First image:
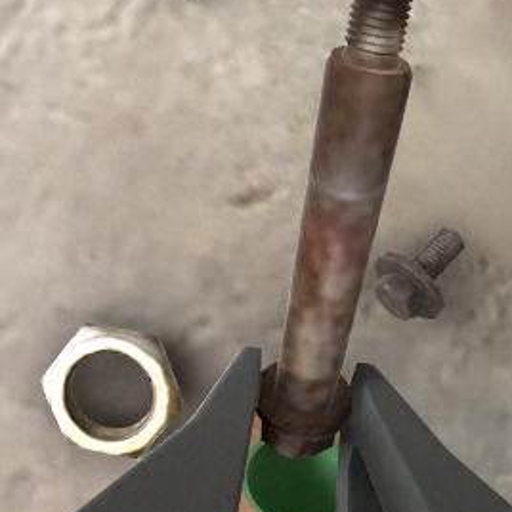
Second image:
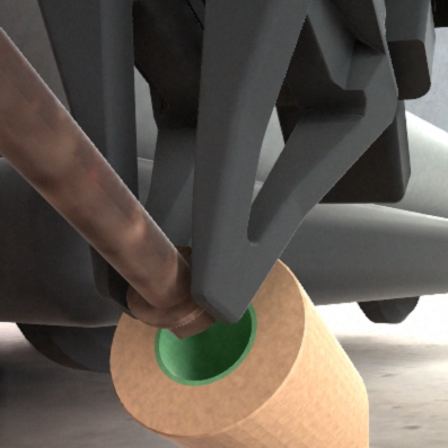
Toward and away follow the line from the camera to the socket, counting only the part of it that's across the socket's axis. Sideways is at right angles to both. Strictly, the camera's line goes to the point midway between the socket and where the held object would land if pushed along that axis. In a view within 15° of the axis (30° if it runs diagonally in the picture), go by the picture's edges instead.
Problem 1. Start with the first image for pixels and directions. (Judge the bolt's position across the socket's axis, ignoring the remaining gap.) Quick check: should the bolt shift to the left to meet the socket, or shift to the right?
It should shift to the right.

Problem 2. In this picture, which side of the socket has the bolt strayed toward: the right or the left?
It has strayed toward the left.

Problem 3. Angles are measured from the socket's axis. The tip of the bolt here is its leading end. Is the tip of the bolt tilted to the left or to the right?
The tip is tilted to the right.
